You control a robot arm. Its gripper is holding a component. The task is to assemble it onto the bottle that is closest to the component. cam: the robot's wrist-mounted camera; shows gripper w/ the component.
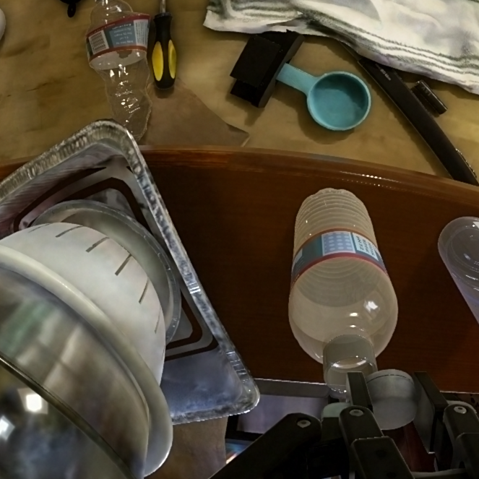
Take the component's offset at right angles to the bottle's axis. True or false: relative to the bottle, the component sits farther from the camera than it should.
True

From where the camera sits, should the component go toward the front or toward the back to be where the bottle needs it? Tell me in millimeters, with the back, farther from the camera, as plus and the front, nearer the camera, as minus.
-3.2 mm

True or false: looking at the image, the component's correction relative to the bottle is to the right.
False

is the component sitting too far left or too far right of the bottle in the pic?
too far right

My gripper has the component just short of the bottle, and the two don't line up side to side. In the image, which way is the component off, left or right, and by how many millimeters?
Right, 15.3 mm
